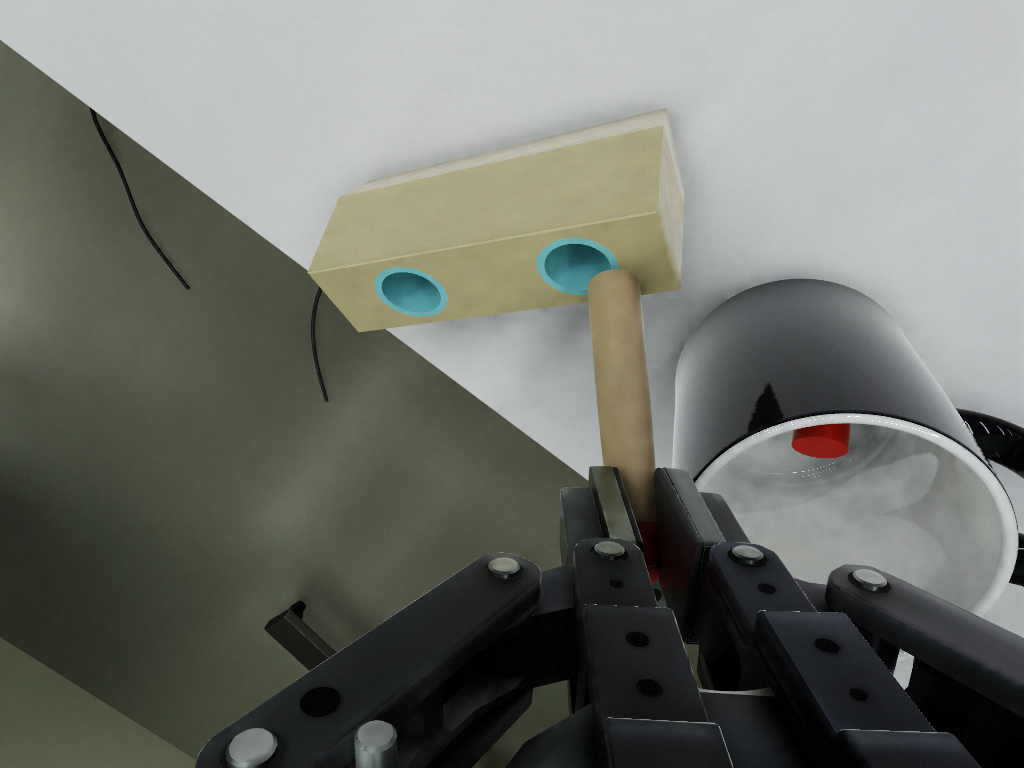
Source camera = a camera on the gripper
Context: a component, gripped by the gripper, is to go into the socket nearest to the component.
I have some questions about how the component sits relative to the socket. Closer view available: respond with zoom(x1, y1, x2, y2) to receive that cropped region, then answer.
zoom(500, 180, 780, 460)
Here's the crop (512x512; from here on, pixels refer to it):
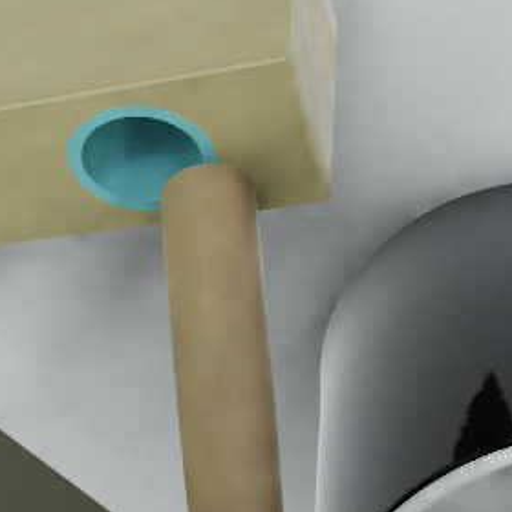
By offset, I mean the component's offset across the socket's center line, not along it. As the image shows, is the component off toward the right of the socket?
Yes
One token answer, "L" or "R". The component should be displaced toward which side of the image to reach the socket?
L
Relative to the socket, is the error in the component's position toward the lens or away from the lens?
Away from the lens
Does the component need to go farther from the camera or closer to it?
Closer to the camera, by 4.3 mm.
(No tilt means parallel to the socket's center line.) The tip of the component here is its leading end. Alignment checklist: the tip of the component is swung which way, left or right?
left
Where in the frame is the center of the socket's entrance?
[141, 160]
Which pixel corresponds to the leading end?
[207, 196]
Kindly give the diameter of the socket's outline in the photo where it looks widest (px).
122
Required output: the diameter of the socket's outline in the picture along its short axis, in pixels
84
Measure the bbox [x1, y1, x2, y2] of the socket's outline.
[81, 116, 202, 201]
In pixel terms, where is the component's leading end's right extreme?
[255, 196]
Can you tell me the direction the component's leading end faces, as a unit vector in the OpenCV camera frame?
[0.01, -0.82, 0.57]
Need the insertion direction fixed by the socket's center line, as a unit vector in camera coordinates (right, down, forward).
[0.16, -0.82, 0.54]
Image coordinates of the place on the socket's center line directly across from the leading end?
[140, 169]
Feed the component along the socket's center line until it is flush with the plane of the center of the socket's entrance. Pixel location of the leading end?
[208, 187]
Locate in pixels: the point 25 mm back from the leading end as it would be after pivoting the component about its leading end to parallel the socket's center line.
[193, 326]
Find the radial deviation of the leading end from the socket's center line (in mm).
11.6
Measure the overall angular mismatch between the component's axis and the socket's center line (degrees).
8.5
